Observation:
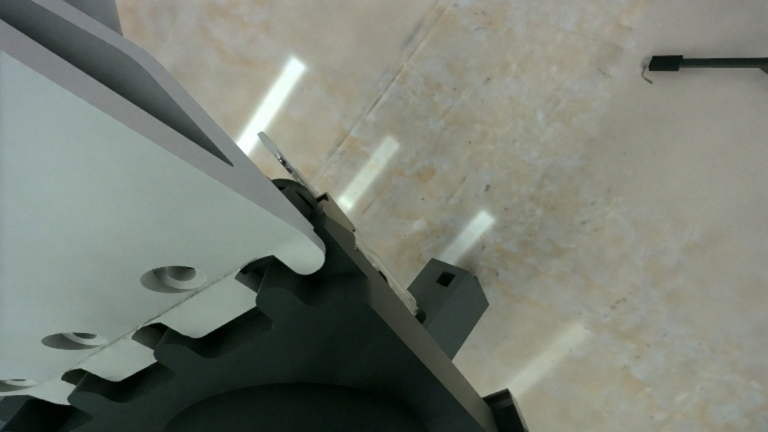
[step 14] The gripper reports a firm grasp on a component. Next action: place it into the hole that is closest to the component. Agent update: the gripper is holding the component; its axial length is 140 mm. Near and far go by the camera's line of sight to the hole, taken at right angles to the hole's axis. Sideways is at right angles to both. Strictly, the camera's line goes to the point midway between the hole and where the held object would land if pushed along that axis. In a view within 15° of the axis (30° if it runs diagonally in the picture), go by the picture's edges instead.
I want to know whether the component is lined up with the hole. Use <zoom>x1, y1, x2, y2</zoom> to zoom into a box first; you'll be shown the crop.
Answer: <zoom>370, 280, 470, 380</zoom>
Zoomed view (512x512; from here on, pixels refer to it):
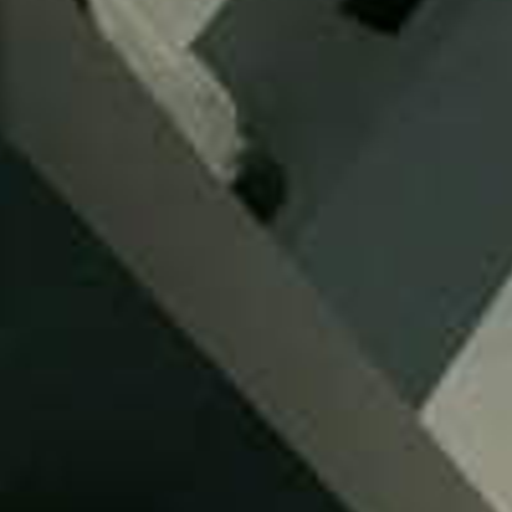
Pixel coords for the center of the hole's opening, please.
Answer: [232, 196]
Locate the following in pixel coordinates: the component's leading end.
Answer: [208, 160]
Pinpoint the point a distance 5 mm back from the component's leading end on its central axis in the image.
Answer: [189, 139]
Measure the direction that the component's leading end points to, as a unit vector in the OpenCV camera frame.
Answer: [0.50, 0.70, 0.51]
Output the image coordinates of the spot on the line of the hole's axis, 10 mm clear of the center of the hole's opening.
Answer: [197, 154]
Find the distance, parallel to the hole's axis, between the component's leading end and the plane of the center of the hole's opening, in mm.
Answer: 9.6 mm
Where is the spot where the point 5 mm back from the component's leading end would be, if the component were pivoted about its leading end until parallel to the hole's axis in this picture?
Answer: [189, 138]
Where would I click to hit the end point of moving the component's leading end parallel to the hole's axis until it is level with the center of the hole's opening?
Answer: [241, 201]
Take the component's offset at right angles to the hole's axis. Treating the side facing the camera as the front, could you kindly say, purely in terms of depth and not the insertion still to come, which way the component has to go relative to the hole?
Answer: Toward the back
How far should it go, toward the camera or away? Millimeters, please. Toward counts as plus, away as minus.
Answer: -1.6 mm
